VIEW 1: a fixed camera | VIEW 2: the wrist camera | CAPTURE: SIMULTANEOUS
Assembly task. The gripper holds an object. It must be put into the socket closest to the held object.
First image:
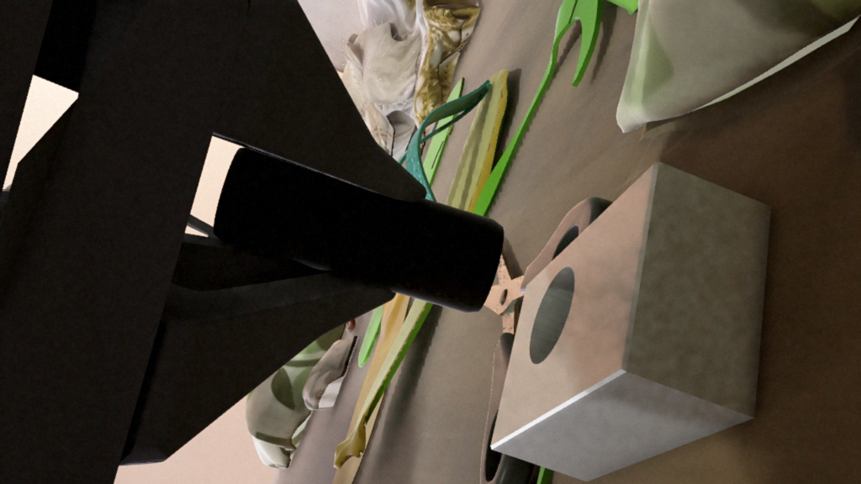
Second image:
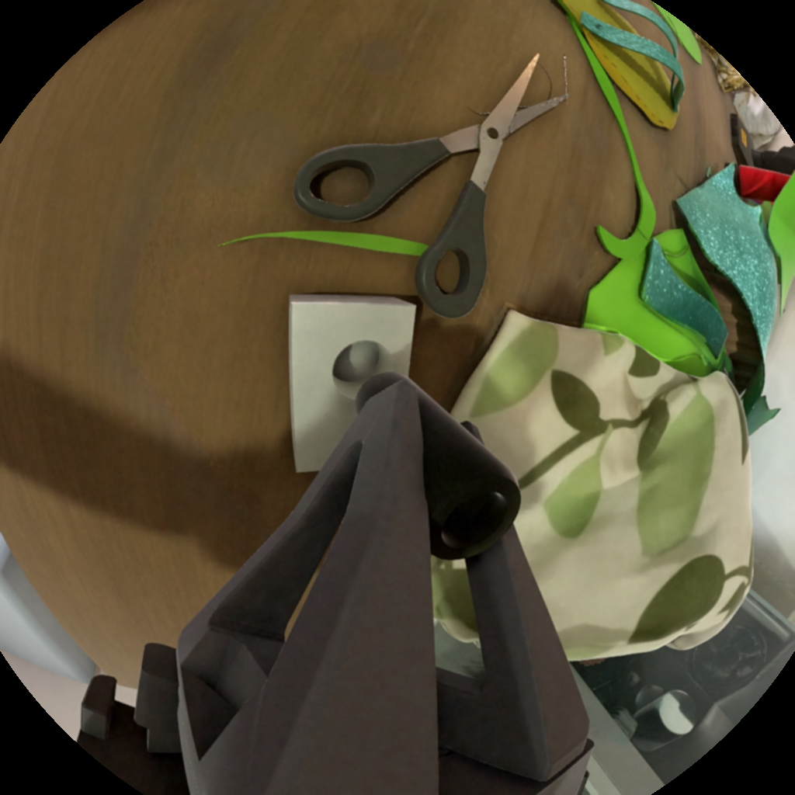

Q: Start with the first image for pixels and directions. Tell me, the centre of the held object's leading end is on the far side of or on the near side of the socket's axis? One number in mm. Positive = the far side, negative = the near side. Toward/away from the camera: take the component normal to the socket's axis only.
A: -2.3
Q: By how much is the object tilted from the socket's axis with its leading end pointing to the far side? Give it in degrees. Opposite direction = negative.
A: -2
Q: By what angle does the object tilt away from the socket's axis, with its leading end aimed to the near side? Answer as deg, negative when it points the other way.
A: 2
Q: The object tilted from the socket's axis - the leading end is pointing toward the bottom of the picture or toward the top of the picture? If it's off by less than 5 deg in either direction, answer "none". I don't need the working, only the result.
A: none
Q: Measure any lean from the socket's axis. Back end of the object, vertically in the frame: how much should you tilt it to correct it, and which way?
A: 4°, up
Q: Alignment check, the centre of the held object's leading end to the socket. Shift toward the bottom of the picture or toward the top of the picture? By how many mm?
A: down, 4.5 mm
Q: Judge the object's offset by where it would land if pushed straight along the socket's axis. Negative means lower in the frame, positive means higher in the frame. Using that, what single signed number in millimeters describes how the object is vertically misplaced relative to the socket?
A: +4.5 mm
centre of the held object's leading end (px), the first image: (488, 268)
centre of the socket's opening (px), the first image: (551, 315)
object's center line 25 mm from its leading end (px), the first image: (370, 233)
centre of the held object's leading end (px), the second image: (385, 401)
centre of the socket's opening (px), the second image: (363, 371)
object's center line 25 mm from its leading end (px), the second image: (414, 440)
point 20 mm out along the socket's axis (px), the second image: (380, 394)
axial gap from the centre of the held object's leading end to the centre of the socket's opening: 16.3 mm
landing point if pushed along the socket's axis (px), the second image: (371, 382)
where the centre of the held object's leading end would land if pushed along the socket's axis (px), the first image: (561, 295)
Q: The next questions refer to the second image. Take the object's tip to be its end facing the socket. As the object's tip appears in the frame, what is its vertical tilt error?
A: Tip tilted down
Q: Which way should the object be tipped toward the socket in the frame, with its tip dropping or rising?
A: rising
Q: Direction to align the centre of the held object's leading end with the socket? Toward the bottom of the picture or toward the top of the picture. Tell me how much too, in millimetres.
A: up, 4.3 mm
